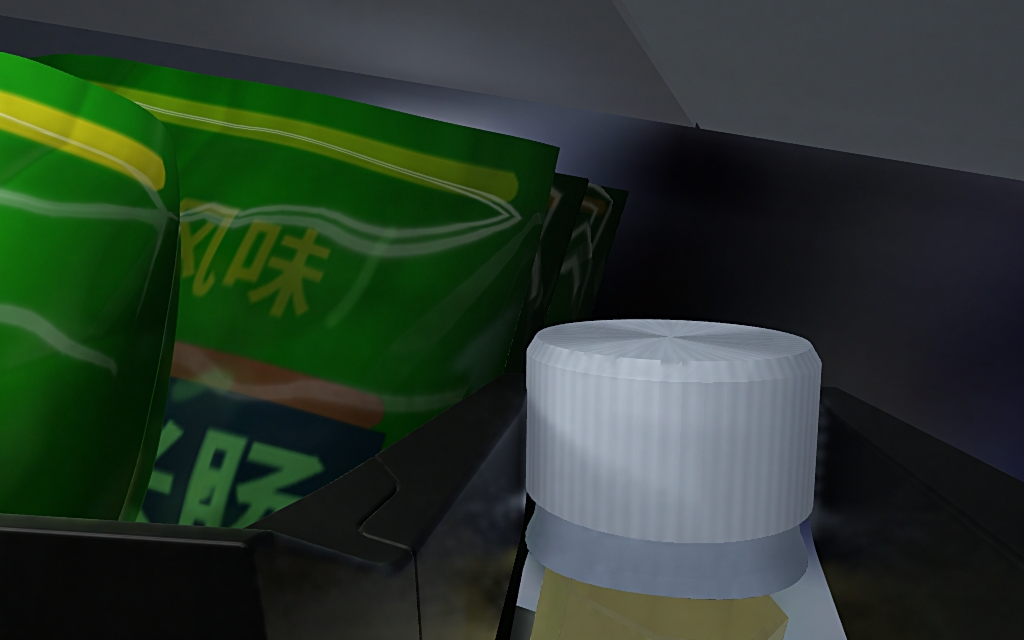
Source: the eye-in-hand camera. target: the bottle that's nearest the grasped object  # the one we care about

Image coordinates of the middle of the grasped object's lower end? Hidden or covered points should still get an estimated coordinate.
(662, 532)

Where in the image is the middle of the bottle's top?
(665, 580)

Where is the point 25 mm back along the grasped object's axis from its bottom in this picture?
(669, 347)

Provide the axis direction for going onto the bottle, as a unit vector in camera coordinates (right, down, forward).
[-0.19, 0.97, 0.17]

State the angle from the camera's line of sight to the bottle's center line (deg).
65°

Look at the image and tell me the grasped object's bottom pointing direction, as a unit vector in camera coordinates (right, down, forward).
[-0.01, 0.99, 0.13]

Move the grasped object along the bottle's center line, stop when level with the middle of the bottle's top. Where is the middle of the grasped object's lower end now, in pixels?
(653, 569)

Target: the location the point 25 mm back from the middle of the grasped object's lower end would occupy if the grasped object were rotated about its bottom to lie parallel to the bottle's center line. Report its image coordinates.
(705, 352)

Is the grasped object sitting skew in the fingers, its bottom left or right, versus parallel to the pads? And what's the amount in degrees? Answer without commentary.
right, 1°

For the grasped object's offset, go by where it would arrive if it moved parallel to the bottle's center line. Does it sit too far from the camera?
Yes.

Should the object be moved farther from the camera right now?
No

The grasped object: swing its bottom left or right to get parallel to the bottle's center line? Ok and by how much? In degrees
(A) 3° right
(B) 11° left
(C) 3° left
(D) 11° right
B

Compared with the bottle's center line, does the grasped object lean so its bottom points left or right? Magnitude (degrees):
right, 11°

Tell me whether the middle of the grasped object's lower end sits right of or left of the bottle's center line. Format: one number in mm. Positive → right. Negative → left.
-1.7

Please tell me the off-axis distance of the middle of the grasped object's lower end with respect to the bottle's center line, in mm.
2.9 mm
